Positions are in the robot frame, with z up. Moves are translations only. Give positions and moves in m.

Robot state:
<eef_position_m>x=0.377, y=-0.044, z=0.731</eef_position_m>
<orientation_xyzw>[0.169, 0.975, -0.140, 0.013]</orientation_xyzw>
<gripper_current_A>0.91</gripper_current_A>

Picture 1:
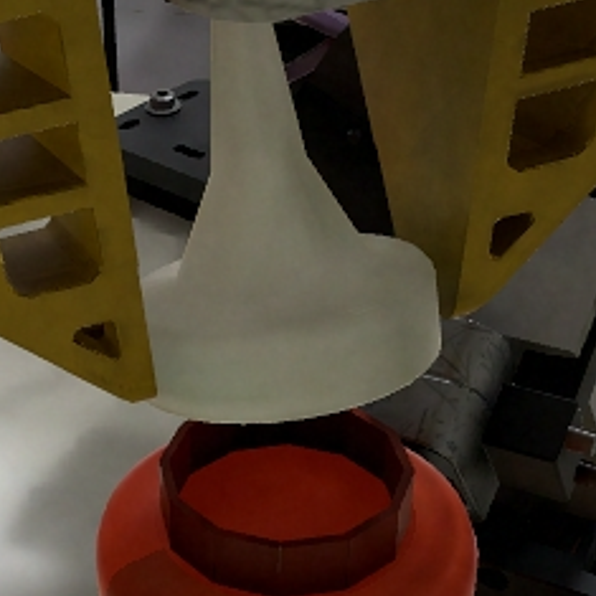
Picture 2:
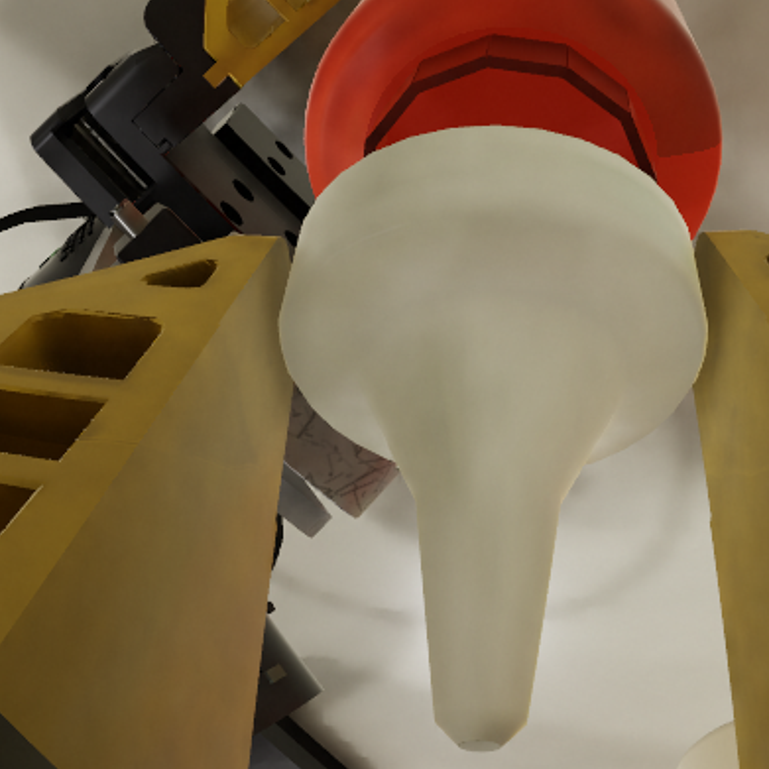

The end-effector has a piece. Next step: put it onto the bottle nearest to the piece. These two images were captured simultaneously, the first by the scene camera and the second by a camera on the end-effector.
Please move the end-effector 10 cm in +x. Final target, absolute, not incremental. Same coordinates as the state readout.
x=0.477, y=-0.044, z=0.731

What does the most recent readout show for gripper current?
0.91 A
